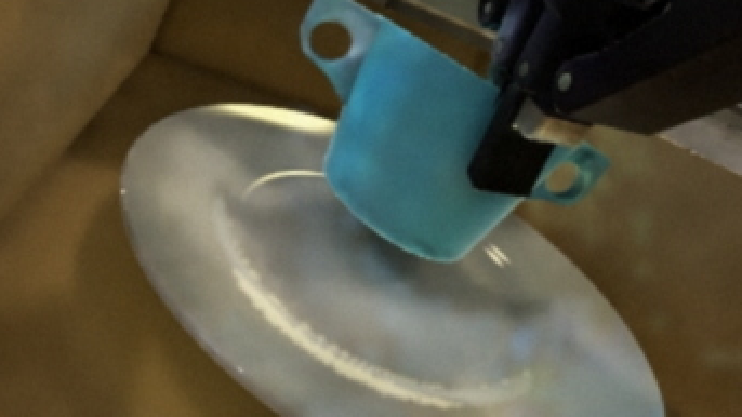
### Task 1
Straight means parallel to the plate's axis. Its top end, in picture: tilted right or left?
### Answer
right
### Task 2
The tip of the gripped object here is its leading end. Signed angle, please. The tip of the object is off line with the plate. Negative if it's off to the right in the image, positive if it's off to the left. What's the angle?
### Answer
7°
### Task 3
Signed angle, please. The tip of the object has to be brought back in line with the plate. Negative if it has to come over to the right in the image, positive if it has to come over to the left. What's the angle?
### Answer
-7°
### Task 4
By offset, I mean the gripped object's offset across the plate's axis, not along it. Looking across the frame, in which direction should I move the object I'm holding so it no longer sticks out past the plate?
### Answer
To the right.
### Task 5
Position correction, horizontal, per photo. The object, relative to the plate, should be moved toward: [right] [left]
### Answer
Right
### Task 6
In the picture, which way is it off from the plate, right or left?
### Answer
left
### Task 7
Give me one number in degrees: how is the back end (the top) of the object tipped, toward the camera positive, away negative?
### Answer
-5°
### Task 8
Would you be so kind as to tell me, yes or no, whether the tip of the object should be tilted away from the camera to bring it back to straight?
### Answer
Yes
